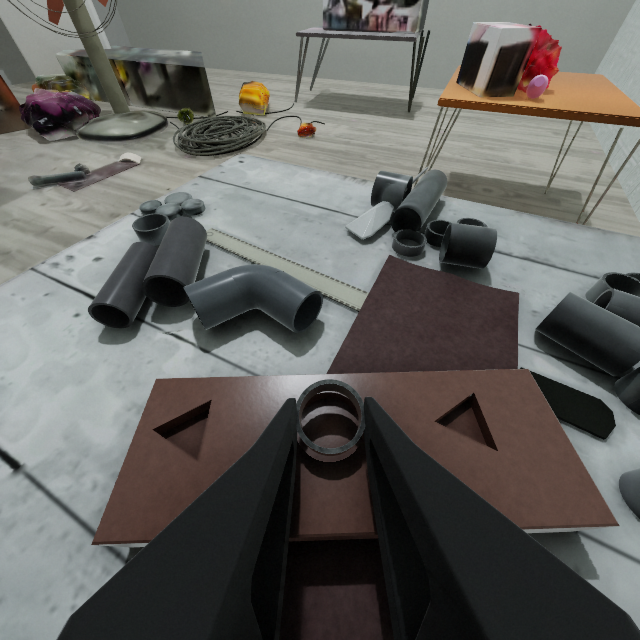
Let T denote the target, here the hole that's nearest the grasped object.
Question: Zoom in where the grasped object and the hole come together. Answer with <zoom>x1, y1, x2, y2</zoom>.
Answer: <zoom>260, 370, 390, 500</zoom>
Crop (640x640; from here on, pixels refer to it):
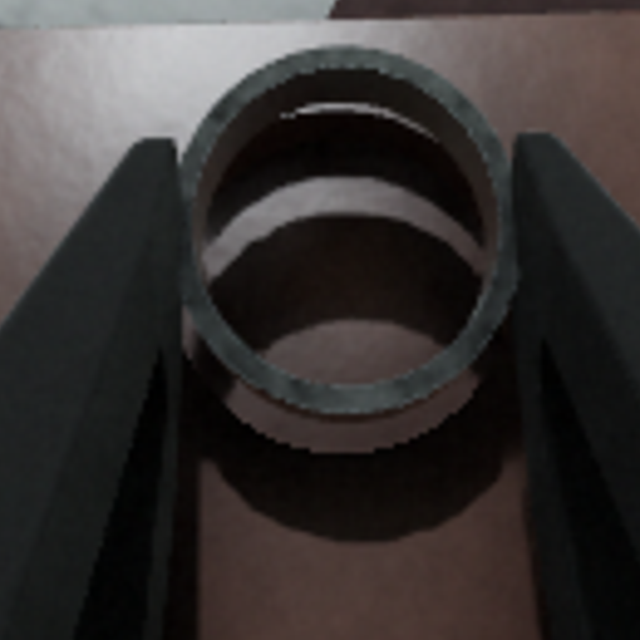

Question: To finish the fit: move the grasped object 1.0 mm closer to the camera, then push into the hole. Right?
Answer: No. Tilt the grasped object's rear end 11.2° farther from the camera, pivoting on its lower end. Then make that move, and slide it straight in.
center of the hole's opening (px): (340, 267)
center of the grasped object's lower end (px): (344, 243)
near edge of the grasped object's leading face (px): (333, 423)
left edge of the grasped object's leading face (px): (182, 230)
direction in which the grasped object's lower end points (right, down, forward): [0.02, 0.49, 0.87]
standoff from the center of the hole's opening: 2.9 mm
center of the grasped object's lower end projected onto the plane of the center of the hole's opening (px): (343, 256)
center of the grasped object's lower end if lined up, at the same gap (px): (340, 255)
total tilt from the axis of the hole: 11.2°
